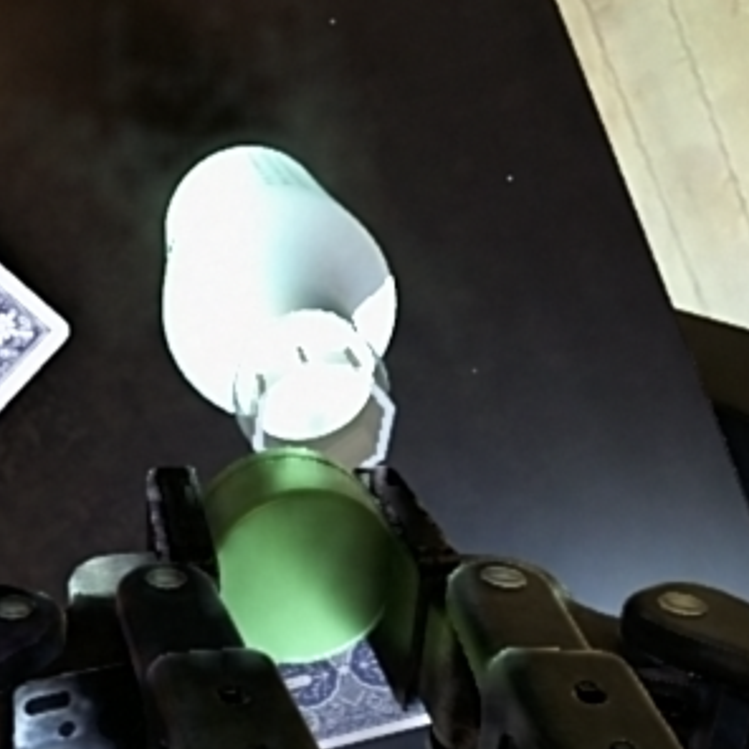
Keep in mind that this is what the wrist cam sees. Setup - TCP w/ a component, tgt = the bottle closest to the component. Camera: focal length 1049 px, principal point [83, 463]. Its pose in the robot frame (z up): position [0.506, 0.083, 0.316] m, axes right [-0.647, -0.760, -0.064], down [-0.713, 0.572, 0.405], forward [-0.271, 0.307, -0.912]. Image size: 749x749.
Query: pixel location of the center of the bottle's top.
[322, 427]
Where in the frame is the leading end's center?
[280, 531]
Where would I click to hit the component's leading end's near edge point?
[255, 451]
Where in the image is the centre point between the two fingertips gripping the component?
[268, 522]
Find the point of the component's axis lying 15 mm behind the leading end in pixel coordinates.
[299, 578]
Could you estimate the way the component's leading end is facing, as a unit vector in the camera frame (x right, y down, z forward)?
[0.00, -0.37, 0.93]
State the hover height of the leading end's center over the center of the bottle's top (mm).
12 mm
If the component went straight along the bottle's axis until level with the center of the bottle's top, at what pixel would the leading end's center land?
[272, 498]
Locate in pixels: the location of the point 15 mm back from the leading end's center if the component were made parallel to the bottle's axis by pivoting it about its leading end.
[292, 582]
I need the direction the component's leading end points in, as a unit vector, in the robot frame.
[0.01, 0.07, -1.00]
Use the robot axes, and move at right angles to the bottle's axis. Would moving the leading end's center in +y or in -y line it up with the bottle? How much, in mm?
-y, 13 mm
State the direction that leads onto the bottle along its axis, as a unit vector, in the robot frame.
[0.00, 0.00, -1.00]
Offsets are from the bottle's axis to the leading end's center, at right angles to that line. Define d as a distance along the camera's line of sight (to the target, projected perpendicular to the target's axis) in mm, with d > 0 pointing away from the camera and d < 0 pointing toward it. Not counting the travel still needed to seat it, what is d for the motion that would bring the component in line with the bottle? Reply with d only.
-10
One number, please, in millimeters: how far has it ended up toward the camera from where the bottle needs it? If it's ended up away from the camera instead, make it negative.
-10 mm
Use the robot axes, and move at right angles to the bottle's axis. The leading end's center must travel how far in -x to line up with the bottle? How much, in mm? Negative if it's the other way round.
-5
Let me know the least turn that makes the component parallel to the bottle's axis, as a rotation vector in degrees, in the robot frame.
[-4, 0, 0]
